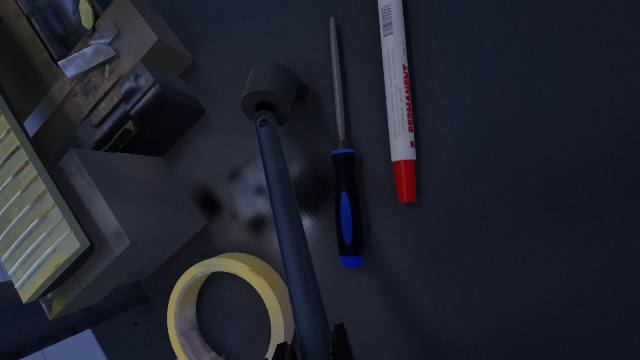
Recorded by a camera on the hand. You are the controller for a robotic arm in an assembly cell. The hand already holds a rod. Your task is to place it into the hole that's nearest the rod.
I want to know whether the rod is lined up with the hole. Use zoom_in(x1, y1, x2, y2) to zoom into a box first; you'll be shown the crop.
zoom_in(180, 70, 290, 180)
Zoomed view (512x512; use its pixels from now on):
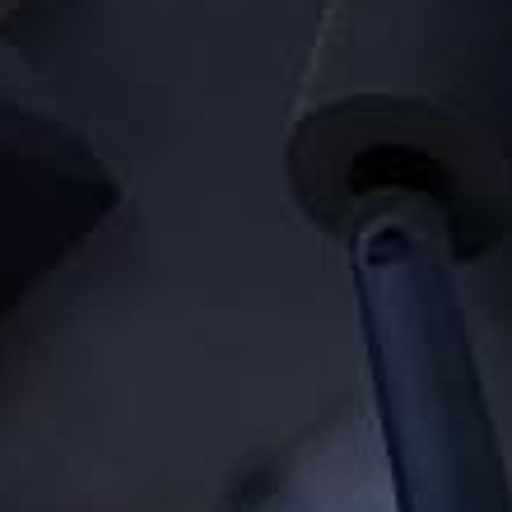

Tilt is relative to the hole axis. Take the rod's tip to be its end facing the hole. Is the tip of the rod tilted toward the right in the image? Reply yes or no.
no

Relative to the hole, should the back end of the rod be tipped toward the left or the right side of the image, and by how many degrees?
Toward the left side, 18 degrees

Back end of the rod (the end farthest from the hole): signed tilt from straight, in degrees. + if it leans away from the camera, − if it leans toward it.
-9°

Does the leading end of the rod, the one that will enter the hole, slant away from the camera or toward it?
away
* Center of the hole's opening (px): (402, 186)
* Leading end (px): (391, 225)
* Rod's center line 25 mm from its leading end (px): (420, 350)
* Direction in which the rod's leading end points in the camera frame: [-0.25, -0.77, 0.59]
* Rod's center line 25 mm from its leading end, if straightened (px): (356, 360)
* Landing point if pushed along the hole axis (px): (399, 190)
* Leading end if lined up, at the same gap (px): (393, 220)
